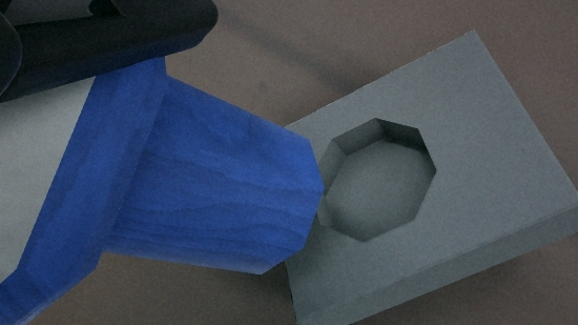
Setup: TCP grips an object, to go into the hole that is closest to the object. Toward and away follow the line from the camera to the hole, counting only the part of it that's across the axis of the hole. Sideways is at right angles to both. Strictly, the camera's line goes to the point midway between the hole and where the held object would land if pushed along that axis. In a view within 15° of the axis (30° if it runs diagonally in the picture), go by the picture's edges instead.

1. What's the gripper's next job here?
Swing the object's back end 15.2° toward the top of the picture and 3.8° to the near side, pivoting on its leading end. Move the object 22 mm toward the top of the picture and 6 mm to the near side. Then push it straight in.
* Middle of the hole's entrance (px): (369, 176)
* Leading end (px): (268, 198)
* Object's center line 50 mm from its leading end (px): (67, 138)
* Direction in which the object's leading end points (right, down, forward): [0.62, 0.30, 0.72]
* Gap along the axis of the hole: 18 mm
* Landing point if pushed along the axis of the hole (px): (303, 224)
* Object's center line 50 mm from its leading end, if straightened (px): (118, 87)
